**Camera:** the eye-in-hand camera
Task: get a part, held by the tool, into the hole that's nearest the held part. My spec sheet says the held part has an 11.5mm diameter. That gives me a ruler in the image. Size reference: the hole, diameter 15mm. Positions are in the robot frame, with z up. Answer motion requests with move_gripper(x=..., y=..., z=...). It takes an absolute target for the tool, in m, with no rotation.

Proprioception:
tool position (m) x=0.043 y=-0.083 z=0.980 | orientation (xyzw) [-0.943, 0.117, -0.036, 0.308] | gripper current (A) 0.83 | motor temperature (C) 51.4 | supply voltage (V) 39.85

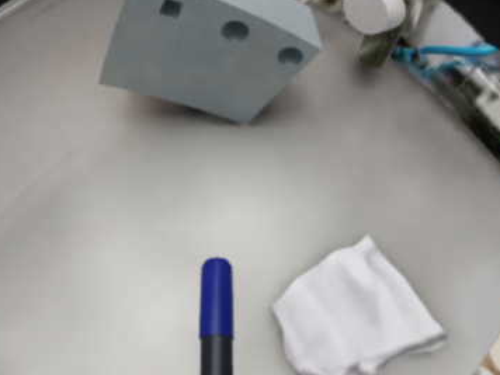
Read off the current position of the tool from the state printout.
x=0.043 y=-0.083 z=0.980

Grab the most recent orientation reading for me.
[-0.943, 0.117, -0.036, 0.308]
